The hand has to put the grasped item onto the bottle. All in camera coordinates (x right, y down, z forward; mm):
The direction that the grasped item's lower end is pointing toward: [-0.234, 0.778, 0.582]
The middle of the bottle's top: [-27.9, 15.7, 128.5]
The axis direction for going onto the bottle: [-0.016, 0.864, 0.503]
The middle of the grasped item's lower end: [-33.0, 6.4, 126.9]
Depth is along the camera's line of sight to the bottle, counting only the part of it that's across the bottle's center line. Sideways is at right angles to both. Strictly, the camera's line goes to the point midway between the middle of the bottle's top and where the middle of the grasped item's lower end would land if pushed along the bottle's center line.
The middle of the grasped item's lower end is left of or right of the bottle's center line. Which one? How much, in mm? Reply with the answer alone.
4.2 mm left
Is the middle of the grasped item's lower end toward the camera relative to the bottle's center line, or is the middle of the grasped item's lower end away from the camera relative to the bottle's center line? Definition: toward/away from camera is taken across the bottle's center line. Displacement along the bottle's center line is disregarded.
away
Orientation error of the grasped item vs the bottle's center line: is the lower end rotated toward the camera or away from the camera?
away
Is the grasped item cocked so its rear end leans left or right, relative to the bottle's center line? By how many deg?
10° right
